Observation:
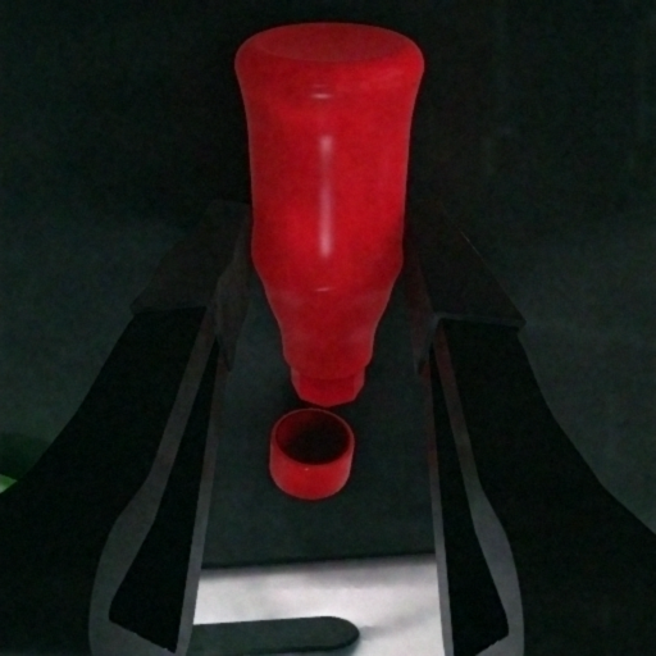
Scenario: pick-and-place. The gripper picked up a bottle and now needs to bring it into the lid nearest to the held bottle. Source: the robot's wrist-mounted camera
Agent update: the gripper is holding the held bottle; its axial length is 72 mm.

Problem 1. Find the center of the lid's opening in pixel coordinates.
(313, 436)
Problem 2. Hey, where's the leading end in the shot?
(327, 382)
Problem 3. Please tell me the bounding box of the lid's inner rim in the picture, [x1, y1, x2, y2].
[277, 411, 348, 463]
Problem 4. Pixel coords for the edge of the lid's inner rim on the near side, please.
(309, 463)
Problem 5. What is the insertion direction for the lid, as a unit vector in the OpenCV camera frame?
[-0.09, 0.79, 0.60]
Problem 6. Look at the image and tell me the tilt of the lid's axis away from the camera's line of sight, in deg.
44 degrees
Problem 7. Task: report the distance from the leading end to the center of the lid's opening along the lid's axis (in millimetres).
21 mm
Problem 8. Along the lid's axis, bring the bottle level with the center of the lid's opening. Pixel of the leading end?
(319, 449)
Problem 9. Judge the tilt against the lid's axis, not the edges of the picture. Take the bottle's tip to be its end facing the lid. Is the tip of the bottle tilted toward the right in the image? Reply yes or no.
yes
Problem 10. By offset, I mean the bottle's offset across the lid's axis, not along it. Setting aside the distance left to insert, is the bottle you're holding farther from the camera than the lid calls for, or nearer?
Nearer
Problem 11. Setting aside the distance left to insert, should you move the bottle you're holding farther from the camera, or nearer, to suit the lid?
Farther
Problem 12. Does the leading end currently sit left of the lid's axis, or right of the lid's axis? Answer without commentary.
right
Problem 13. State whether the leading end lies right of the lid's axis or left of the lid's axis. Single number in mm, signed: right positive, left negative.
2
